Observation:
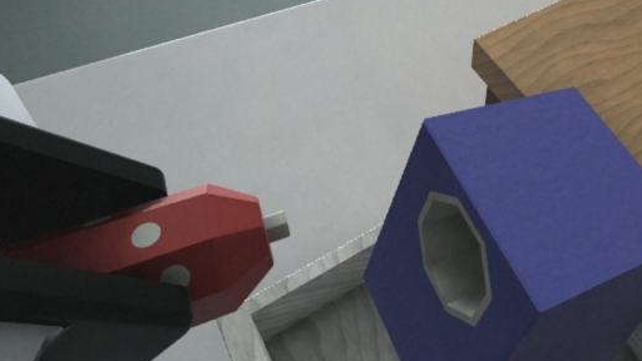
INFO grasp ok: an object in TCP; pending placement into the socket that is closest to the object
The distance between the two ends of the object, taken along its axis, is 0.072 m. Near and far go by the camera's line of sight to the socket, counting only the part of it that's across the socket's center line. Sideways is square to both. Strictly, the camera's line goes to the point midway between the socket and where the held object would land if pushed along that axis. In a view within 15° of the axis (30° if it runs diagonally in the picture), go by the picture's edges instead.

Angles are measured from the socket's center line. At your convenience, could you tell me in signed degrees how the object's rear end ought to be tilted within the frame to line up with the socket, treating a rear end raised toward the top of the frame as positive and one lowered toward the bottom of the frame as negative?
+2°
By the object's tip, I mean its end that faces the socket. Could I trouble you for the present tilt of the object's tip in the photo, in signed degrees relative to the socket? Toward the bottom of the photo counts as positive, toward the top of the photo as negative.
-2°
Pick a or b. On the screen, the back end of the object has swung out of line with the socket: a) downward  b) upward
a
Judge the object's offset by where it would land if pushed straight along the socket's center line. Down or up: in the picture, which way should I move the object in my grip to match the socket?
down
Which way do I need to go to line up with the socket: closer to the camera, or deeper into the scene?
Closer to the camera.
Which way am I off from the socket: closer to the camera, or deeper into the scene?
Deeper into the scene.
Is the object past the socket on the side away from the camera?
Yes
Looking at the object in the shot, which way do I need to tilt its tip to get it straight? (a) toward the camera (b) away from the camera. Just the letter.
b
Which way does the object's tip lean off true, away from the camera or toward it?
Toward
